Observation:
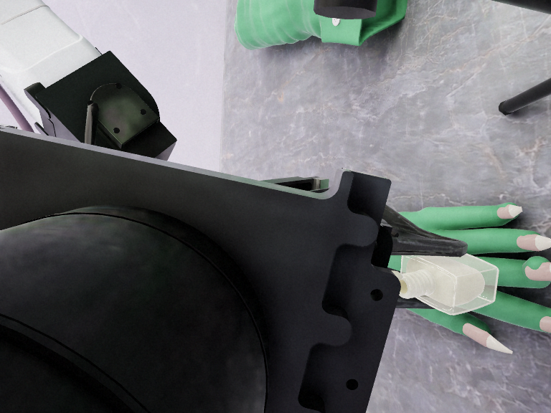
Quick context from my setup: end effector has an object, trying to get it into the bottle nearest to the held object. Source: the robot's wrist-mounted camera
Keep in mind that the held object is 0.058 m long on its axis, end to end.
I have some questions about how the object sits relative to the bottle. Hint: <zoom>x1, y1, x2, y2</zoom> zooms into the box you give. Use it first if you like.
<zoom>370, 230, 470, 330</zoom>
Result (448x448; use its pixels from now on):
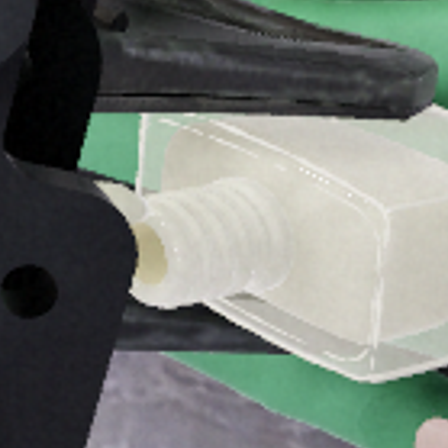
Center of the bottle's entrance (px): (142, 253)
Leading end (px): (142, 208)
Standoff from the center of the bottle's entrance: 3.4 mm
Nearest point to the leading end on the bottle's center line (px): (116, 258)
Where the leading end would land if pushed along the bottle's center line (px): (168, 204)
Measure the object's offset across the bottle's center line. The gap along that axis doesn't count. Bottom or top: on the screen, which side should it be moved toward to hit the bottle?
bottom
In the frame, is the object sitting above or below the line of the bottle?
Above
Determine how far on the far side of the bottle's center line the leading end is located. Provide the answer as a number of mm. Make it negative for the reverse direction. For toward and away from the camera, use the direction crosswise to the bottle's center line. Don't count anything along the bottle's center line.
-5.6
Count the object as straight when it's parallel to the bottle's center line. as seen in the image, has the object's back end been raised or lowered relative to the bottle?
it's been raised.
